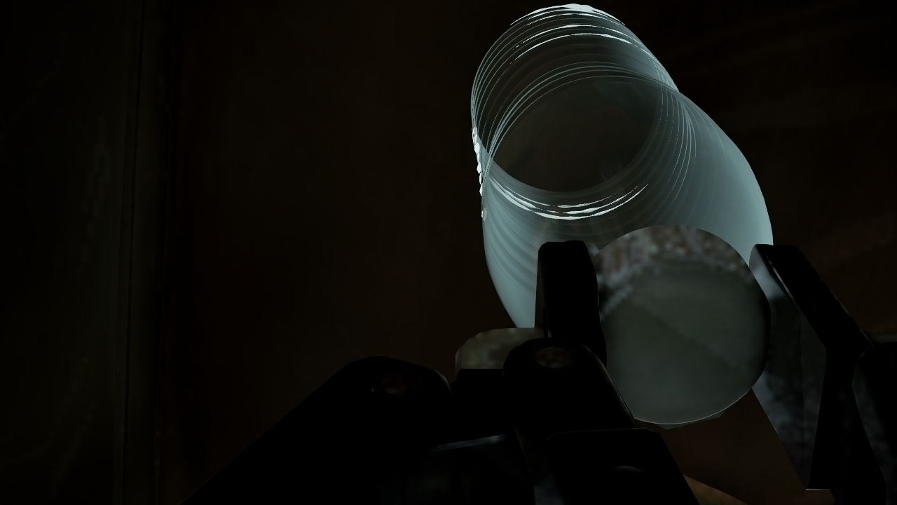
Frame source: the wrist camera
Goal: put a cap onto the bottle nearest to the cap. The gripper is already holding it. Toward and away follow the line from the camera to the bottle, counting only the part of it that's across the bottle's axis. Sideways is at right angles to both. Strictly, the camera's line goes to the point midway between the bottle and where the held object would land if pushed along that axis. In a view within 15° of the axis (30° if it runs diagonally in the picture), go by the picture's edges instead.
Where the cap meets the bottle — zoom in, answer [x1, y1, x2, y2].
[407, 0, 897, 490]
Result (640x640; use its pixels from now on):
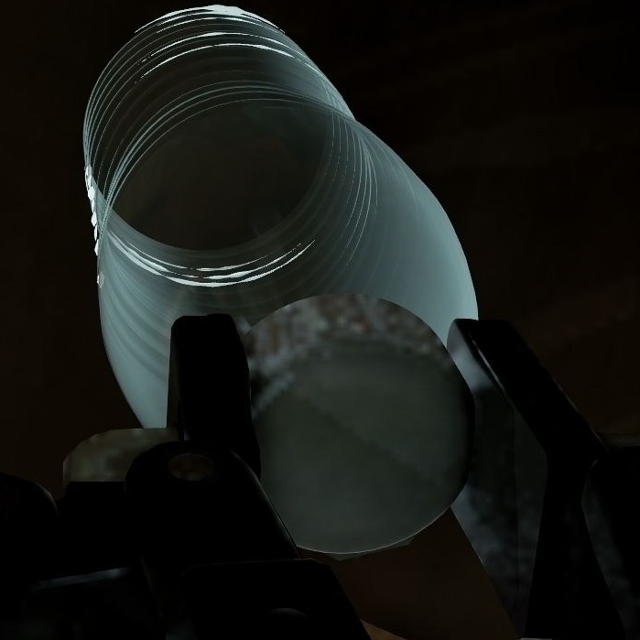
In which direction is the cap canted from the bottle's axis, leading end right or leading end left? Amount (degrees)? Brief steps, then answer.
Leading end at [334, 403]
10 mm back along its center line: [349, 442]
If it were straight, that would be at [350, 440]
The difference has a component of 2.0 px left
At about 8.78 px/mm, that's 2.0 / 8.78 = 0.2 mm
Its back end leans asin(0.2 / 10) = 1° that way, so its leading end points right
Answer: 1 degree right
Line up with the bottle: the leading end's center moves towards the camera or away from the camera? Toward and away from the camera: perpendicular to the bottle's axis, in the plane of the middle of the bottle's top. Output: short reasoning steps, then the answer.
Leading end at [334, 403], bottle at [358, 480]
Gap along the axis ≈ 7.1 mm
Pushed straight on, it lands at [323, 379]
Its miss has a component of 106.3 px towards the camera
Scale that way ≈ 6.87 px/mm
Offset = 106.3 / 6.87 = 15.5 mm
Answer: away
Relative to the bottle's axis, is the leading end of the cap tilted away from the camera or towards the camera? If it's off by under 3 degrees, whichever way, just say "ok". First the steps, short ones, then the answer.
Leading end at [334, 403]
10 mm back along its center line: [349, 442]
If it were straight, that would be at [350, 440]
The difference has a component of 1.5 px away from the camera
At about 7.64 px/mm, that's 1.5 / 7.64 = 0.2 mm
Its back end leans asin(0.2 / 10) = 1° that way, so its leading end points towards the camera
Answer: ok
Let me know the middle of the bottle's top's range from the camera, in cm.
18.4 cm
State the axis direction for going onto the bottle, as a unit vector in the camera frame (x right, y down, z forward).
[0.00, -0.38, 0.93]
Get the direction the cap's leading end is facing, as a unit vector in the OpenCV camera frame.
[0.02, -0.40, 0.91]
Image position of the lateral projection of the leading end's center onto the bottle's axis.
[369, 507]
